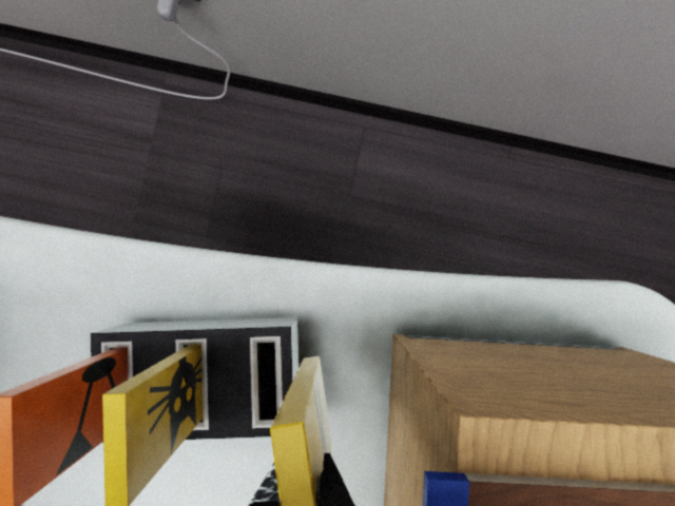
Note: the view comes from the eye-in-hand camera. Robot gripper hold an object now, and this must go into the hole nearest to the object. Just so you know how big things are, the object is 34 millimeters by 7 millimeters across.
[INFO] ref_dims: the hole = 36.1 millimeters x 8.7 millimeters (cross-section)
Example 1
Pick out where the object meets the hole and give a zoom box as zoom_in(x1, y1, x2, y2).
zoom_in(150, 266, 390, 506)
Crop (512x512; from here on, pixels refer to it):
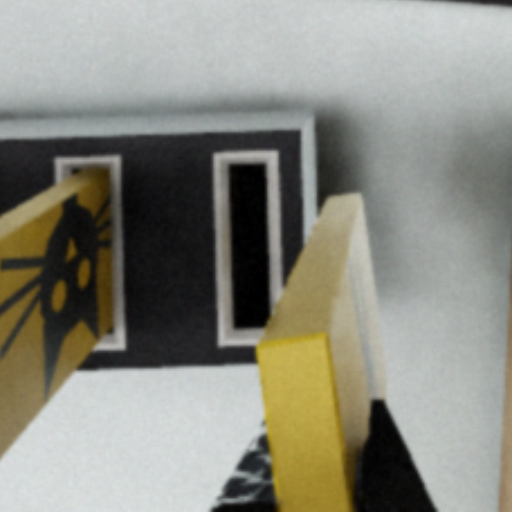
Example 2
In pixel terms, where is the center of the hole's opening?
[248, 248]
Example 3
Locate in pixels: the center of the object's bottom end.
[356, 281]
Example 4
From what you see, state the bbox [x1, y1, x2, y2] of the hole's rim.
[221, 159, 275, 337]
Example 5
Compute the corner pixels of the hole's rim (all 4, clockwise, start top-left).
[221, 160], [270, 159], [275, 335], [226, 337]
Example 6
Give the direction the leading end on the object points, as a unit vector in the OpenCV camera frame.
[-0.01, 0.10, 0.99]
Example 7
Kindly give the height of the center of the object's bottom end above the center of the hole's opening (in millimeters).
16
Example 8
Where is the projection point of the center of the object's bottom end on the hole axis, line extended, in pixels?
[234, 272]
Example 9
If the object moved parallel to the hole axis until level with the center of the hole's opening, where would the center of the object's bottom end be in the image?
[359, 256]
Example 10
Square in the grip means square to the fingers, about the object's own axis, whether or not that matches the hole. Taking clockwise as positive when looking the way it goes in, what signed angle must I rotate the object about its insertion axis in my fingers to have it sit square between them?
7°
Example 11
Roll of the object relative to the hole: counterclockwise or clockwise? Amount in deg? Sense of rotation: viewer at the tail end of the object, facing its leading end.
7° counterclockwise
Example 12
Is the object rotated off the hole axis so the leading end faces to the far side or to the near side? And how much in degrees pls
5° to the far side
